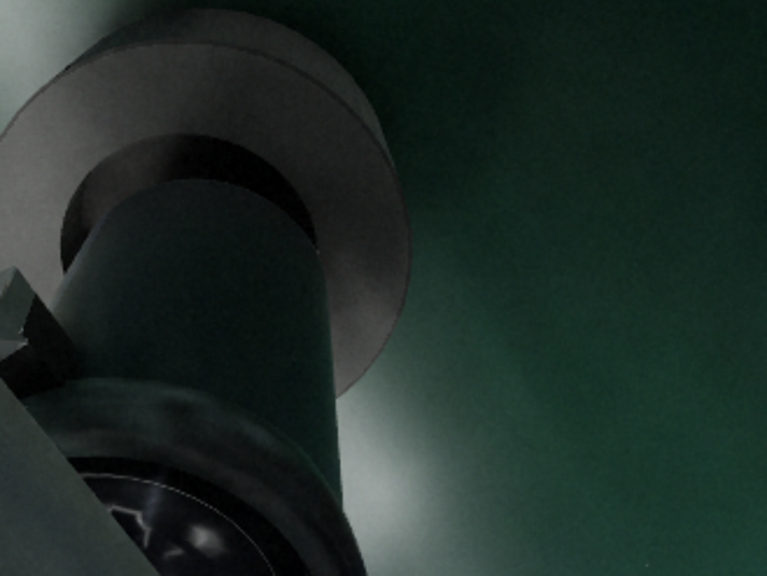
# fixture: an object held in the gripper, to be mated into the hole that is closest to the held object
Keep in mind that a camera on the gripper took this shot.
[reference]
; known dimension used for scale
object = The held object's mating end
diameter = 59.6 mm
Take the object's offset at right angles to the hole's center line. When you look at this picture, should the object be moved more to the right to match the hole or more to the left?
left

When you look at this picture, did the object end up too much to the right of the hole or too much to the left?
right

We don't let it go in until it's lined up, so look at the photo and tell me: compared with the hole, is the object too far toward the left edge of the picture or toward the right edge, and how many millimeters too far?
Toward the right edge, 5.2 mm

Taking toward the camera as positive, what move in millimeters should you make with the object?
5.5 mm

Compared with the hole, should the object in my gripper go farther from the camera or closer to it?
It should go closer to the camera.
